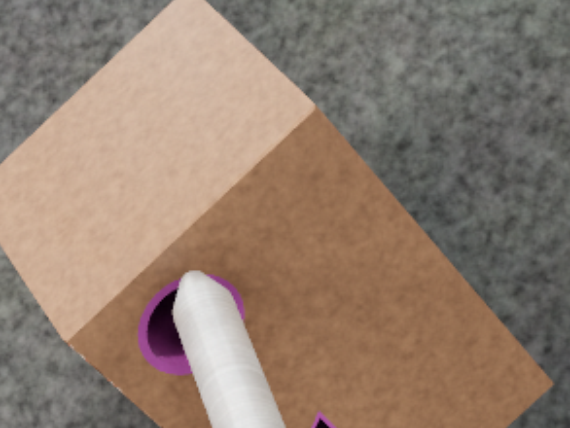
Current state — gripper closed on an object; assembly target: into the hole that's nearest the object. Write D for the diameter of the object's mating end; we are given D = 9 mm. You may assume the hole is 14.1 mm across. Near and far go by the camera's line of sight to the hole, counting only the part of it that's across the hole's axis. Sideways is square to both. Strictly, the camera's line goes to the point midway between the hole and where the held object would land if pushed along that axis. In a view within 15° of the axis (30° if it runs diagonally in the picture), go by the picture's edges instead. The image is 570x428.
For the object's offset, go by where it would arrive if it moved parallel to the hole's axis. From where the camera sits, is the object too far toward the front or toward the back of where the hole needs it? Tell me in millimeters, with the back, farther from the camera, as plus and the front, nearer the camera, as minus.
-7.7 mm
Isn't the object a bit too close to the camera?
Yes
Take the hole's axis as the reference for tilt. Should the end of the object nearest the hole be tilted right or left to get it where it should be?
left
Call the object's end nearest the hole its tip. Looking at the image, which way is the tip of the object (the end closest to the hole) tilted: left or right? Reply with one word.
right
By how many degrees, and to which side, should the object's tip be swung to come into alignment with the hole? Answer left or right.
11 degrees, left
